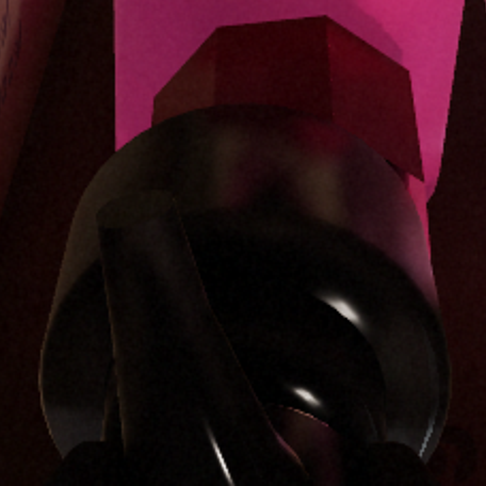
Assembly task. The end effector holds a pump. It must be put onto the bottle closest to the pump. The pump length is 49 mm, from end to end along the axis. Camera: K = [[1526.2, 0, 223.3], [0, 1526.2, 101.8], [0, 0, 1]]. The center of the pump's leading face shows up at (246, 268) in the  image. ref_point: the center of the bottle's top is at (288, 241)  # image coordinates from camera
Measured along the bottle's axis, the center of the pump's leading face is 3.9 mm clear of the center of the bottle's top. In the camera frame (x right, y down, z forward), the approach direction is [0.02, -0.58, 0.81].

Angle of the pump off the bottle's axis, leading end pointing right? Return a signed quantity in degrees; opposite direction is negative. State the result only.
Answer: 0

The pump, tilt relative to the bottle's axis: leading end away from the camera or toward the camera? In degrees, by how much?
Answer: away, 12°

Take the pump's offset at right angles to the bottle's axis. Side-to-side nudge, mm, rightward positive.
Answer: 4.2 mm

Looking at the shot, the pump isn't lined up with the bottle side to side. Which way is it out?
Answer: Left
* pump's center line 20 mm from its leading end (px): (244, 384)
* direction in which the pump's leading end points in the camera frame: [0.02, -0.40, 0.92]
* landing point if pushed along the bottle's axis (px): (247, 242)
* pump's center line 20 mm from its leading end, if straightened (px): (243, 422)
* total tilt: 12°
